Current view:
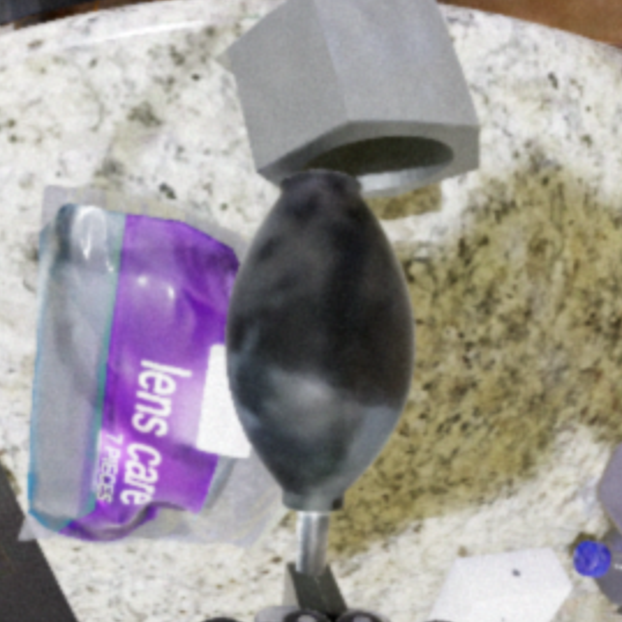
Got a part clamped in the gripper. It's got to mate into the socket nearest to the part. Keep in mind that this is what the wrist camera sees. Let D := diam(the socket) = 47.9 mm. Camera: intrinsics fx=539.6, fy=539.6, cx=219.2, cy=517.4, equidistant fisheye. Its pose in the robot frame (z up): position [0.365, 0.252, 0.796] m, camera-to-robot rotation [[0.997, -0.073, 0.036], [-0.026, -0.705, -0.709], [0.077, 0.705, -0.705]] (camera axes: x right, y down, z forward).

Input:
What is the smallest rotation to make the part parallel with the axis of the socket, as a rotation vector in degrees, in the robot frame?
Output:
[1, 5, 9]
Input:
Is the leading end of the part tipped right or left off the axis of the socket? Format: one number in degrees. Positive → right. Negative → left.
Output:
10
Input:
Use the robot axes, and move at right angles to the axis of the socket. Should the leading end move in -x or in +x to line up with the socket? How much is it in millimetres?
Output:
+x, 18.7 mm
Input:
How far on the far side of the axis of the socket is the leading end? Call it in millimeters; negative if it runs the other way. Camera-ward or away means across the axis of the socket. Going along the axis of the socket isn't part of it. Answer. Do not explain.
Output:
-6.9
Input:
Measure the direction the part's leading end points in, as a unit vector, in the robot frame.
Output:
[0.07, 0.85, -0.52]
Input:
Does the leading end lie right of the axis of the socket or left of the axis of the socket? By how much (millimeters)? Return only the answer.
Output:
left, 17.5 mm
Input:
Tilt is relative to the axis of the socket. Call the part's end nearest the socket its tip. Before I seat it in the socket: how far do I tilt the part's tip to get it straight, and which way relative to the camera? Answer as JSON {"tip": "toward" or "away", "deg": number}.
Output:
{"tip": "toward", "deg": 4}
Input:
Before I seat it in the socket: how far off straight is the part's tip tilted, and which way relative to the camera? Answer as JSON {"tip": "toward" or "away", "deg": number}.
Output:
{"tip": "away", "deg": 4}
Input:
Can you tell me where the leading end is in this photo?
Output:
[320, 184]
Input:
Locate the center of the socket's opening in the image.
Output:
[376, 166]
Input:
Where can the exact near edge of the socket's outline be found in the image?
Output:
[374, 137]
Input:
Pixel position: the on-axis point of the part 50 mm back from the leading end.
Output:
[321, 349]
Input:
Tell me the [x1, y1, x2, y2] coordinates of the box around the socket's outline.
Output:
[298, 136, 454, 191]
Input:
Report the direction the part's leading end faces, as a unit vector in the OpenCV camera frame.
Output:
[0.01, -0.97, -0.23]
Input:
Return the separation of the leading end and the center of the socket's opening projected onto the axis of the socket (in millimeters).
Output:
5.1 mm
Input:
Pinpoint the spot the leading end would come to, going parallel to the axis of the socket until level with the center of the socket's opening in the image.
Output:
[317, 168]
